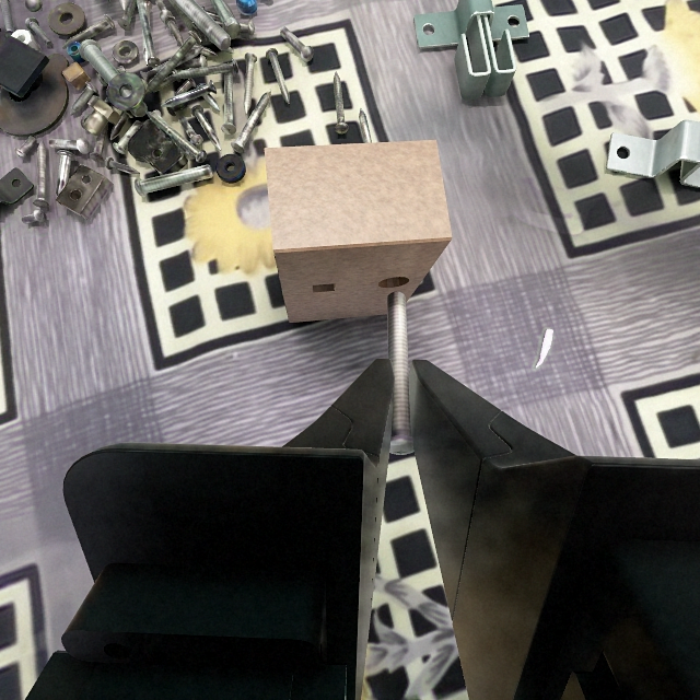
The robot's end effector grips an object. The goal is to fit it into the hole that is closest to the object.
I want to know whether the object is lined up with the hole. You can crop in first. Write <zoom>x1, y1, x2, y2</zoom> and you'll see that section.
<zoom>310, 270, 450, 410</zoom>
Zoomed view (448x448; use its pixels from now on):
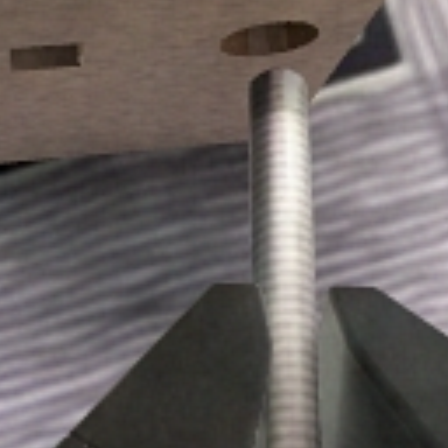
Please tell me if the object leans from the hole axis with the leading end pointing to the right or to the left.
right
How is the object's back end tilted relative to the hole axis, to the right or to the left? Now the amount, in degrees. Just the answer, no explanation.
5 degrees left
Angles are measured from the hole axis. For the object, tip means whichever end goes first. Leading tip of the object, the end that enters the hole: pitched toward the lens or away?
Away
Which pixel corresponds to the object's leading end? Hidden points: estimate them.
[277, 81]
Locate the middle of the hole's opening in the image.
[268, 39]
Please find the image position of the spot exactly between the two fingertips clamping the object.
[277, 346]
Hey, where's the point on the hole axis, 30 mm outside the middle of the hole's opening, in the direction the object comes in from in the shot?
[311, 352]
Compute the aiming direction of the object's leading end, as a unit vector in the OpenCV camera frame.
[0.03, -0.85, 0.53]
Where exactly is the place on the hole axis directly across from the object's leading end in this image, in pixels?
[274, 81]
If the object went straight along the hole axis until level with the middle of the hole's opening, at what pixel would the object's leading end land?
[271, 39]
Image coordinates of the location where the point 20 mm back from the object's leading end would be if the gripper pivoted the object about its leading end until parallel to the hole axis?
[305, 289]
